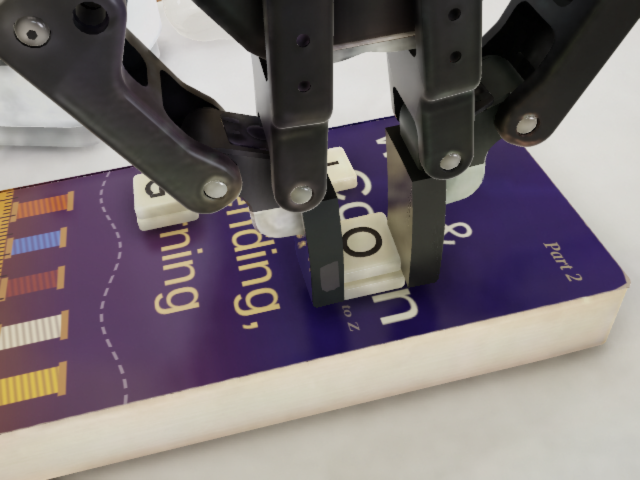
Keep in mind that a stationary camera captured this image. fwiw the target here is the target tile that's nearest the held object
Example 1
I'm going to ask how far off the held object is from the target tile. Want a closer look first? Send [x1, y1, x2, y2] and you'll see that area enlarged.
[270, 200, 420, 350]
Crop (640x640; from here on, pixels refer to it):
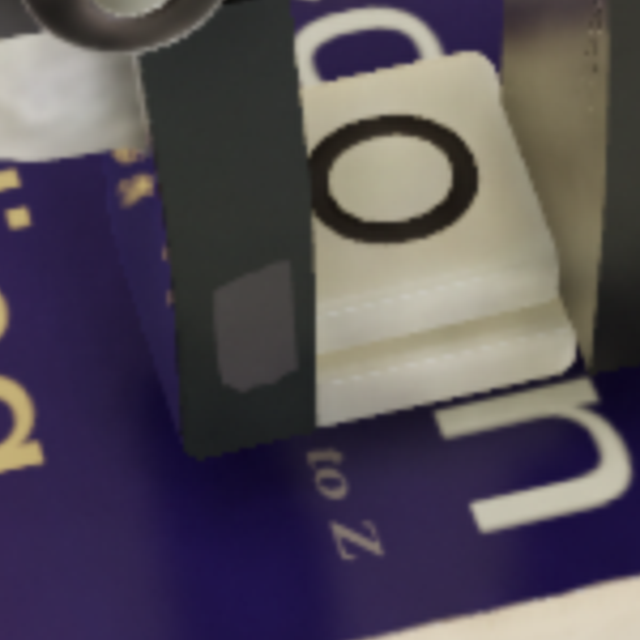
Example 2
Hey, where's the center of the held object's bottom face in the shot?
[389, 217]
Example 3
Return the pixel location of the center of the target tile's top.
[400, 256]
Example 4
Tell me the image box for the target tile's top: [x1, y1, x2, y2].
[227, 134, 584, 389]
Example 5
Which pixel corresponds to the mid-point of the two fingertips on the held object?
[416, 286]
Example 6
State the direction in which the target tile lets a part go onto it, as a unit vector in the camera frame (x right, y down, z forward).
[0.07, 0.73, 0.68]
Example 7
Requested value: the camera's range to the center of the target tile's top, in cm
20.4 cm
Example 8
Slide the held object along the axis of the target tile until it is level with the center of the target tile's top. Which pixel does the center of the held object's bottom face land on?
[390, 237]
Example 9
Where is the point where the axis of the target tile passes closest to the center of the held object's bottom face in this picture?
[399, 237]
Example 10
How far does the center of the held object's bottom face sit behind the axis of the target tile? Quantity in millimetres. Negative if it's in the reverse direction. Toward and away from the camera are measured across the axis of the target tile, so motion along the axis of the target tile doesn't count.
2
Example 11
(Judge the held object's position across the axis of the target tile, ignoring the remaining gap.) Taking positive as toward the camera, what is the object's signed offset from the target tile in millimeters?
-2 mm
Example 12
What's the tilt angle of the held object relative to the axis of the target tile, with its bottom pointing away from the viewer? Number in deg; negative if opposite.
9
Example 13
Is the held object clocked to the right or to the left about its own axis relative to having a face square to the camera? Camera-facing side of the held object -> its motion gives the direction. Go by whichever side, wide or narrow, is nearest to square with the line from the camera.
Right
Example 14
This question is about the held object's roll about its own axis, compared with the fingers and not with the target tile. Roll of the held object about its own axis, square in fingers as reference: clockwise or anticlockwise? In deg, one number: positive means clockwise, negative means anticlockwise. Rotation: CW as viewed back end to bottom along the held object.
-1
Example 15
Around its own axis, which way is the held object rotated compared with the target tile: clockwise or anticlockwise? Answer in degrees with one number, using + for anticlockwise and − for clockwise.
0
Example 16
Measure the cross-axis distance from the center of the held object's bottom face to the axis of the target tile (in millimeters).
2 mm
